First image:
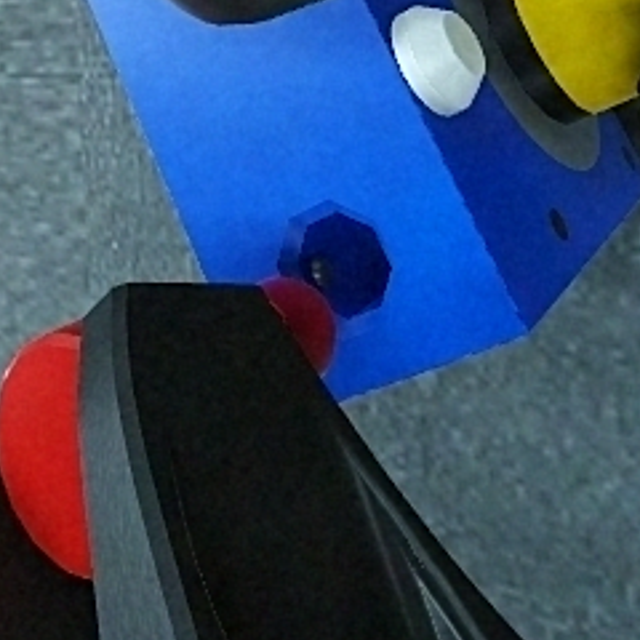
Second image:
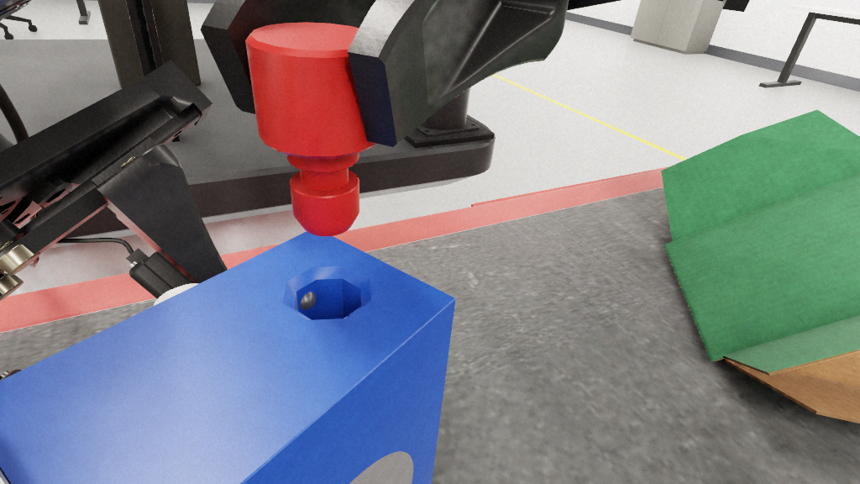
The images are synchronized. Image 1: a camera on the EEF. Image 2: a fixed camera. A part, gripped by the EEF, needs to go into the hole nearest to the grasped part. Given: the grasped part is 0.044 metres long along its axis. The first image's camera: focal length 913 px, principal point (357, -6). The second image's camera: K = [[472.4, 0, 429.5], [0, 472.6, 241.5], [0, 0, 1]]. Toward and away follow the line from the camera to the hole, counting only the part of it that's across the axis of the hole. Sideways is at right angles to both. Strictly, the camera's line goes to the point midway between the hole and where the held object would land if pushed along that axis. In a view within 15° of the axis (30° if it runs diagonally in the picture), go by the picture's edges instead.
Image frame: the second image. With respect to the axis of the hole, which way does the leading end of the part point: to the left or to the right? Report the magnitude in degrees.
1° right
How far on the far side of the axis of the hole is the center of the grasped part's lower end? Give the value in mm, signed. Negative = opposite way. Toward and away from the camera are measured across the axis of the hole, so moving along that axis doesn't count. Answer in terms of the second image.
4.8
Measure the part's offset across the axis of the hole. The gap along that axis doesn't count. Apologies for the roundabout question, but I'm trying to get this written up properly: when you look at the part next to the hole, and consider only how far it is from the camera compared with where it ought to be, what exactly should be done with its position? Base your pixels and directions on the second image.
Move it closer to the camera
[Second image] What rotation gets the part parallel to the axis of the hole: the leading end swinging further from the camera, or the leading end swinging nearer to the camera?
Nearer
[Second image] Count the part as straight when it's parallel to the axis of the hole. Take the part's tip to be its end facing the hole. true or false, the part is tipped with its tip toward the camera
false
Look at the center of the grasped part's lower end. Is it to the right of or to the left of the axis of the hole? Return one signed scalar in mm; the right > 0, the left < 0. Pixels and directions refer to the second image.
0.6
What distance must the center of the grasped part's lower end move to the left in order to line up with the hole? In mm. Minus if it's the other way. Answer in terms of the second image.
0.6
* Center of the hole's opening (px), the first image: (336, 269)
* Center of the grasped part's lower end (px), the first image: (302, 322)
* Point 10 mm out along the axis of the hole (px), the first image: (304, 289)
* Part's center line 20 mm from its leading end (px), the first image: (215, 374)
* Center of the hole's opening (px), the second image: (328, 291)
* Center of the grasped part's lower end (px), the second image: (327, 223)
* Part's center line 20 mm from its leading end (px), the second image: (323, 148)
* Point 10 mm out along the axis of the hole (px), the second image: (326, 259)
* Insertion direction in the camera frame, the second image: [-0.08, 0.84, 0.54]
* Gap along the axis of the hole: 17.7 mm
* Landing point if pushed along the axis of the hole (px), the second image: (329, 280)
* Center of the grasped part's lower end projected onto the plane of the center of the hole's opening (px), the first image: (360, 283)
